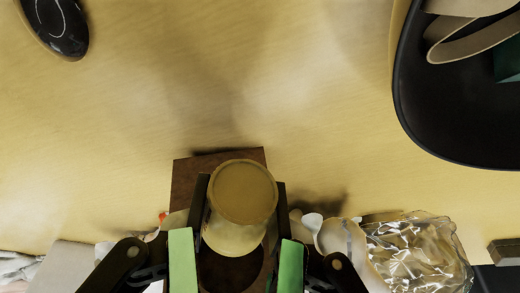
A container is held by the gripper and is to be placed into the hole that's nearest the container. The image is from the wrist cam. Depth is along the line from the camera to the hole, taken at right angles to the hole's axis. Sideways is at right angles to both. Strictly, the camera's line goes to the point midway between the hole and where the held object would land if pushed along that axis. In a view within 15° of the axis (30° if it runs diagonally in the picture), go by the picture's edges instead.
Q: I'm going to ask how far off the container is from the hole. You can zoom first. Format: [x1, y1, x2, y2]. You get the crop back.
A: [170, 113, 350, 293]
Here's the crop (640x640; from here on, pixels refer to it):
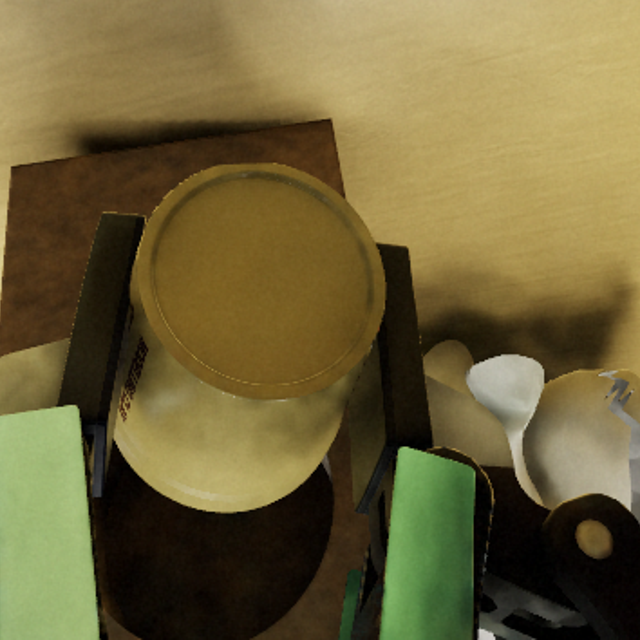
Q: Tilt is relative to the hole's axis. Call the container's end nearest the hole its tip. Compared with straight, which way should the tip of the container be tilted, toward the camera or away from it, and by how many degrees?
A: Toward the camera, 9°
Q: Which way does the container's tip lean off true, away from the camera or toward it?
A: Away
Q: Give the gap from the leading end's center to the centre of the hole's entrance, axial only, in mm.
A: 17.4 mm
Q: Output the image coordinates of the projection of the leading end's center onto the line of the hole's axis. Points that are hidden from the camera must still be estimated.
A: [186, 471]
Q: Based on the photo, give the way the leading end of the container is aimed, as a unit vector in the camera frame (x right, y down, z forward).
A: [-0.20, 0.56, 0.81]
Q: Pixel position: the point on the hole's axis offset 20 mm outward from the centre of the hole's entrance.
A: [183, 466]
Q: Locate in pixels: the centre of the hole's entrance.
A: [202, 497]
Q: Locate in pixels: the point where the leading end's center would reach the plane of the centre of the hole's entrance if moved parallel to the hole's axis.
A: [237, 413]
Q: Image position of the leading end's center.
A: [224, 381]
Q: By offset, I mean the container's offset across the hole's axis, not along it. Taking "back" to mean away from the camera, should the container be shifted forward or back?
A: forward
